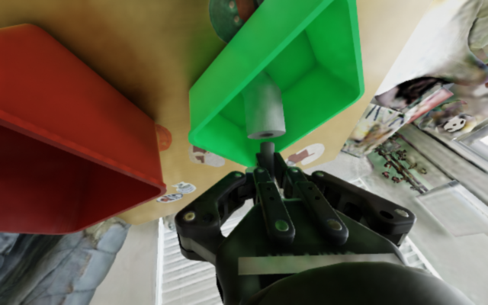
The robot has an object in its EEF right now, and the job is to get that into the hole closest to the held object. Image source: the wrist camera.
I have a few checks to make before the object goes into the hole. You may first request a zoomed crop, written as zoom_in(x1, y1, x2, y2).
zoom_in(210, 90, 310, 190)
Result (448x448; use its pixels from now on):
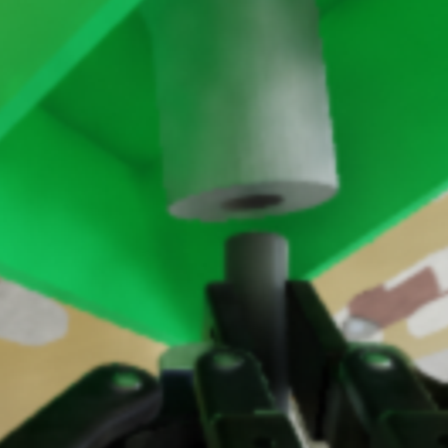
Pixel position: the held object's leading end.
[254, 237]
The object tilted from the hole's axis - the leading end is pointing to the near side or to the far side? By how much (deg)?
Far side, 5°
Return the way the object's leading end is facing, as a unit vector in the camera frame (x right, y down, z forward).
[0.01, -0.98, 0.18]
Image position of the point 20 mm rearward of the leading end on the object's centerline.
[255, 317]
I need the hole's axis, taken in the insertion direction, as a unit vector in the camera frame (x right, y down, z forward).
[-0.08, -0.99, 0.11]
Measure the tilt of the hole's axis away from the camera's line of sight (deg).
78°
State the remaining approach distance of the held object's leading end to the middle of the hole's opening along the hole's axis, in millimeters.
8.3 mm
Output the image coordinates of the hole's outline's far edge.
[251, 209]
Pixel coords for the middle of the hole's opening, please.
[250, 203]
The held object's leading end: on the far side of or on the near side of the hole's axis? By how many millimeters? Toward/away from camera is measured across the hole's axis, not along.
Unclear from this view: probably between 10.0 mm to the near side and 7.0 mm to the far side. A closer look or another angle would help.
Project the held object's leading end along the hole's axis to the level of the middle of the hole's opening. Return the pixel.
[251, 204]
